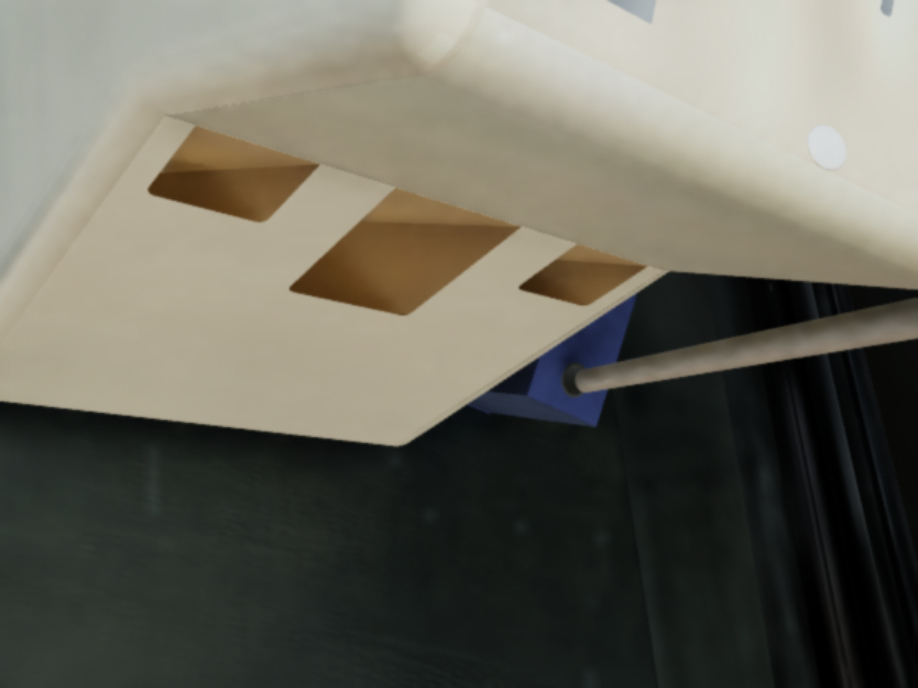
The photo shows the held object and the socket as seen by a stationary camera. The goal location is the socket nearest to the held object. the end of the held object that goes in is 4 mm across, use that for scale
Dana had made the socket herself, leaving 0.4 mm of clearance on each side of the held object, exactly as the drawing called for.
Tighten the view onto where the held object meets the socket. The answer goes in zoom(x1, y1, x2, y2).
zoom(460, 270, 720, 530)
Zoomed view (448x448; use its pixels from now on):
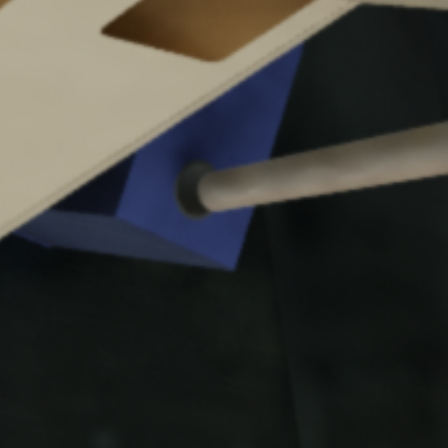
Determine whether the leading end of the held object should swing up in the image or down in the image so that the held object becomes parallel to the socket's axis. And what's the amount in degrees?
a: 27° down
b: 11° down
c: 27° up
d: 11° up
d
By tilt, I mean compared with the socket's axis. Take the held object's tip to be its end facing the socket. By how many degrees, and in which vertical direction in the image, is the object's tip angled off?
11° down
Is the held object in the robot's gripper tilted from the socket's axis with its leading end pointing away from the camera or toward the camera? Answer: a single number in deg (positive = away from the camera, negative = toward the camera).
-6
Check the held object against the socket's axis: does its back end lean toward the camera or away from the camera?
away
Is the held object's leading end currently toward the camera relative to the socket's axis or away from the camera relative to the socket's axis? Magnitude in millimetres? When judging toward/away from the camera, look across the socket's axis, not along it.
2.9 mm toward
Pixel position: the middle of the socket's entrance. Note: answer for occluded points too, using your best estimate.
[197, 189]
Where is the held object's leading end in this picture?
[206, 193]
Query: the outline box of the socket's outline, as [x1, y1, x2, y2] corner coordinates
[177, 164, 217, 215]
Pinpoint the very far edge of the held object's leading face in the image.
[220, 194]
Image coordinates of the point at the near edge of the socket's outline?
[177, 188]
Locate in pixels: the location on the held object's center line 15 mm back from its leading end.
[333, 169]
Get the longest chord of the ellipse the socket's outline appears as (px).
52
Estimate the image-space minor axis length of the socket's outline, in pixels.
40
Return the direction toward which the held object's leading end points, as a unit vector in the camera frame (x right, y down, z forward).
[-0.63, 0.17, 0.76]
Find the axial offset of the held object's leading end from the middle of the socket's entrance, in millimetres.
4.7
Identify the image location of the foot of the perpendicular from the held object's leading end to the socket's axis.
[230, 192]
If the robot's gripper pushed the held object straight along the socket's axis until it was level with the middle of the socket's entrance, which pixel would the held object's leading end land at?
[174, 190]
